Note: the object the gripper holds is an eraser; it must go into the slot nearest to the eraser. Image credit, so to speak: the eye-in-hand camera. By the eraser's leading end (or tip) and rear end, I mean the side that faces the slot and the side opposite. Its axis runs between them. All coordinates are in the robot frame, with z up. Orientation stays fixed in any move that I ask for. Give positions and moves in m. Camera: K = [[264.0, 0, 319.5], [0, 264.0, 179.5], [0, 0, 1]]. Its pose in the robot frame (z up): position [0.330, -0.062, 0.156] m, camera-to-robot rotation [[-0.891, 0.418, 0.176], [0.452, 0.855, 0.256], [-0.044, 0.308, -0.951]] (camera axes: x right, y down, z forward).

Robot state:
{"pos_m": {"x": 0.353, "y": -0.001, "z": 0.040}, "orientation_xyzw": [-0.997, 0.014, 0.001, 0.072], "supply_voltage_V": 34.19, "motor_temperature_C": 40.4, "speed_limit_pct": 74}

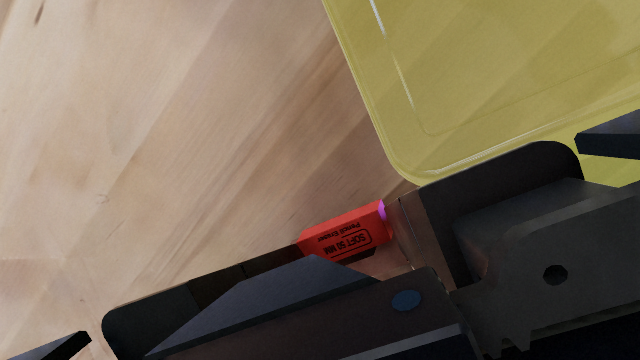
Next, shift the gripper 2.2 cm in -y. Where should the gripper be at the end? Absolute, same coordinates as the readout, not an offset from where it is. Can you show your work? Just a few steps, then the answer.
Now at {"x": 0.353, "y": -0.001, "z": 0.040}
Move by {"x": 0.000, "y": -0.022, "z": 0.000}
x: 0.353 + 0.000 = 0.353
y: -0.001 - 0.022 = -0.023
z: 0.040 + 0.000 = 0.040
Final answer: {"x": 0.353, "y": -0.023, "z": 0.040}
